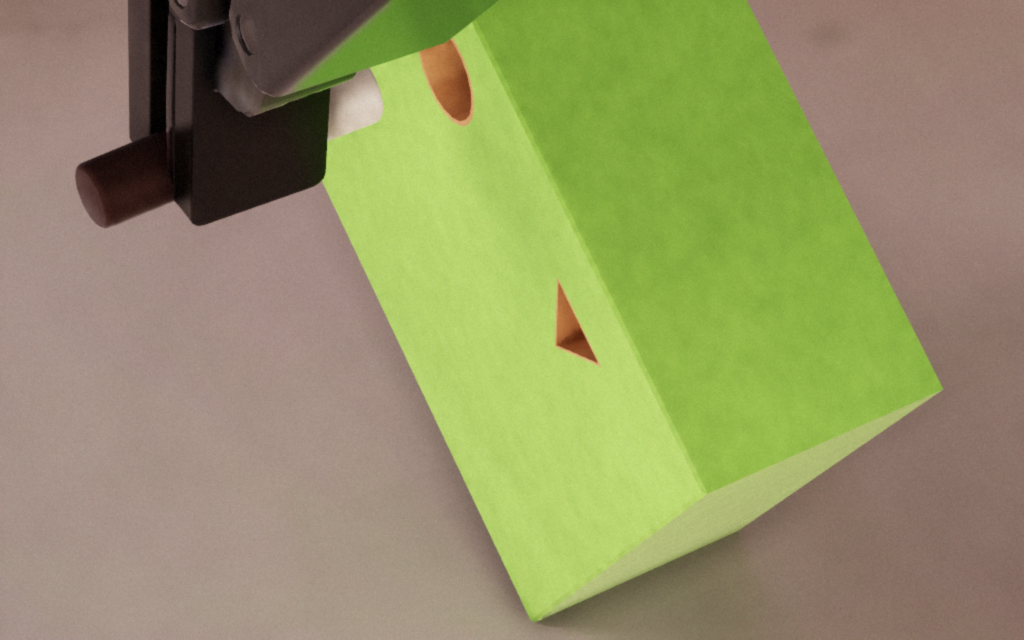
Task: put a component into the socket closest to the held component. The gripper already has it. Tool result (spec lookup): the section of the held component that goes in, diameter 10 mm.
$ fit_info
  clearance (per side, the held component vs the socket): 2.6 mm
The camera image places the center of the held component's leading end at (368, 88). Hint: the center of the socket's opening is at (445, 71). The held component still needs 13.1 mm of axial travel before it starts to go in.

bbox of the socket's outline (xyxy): [420, 22, 471, 121]
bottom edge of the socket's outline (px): (463, 121)
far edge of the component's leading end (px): (356, 93)
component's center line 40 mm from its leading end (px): (117, 182)
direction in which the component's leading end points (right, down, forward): [0.85, -0.36, 0.38]
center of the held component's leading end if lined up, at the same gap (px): (366, 101)
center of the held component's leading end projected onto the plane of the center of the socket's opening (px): (447, 59)
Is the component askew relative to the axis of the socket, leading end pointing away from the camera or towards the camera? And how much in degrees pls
away, 1 deg
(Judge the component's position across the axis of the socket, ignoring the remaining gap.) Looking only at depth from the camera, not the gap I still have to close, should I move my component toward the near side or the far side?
Toward the far side.
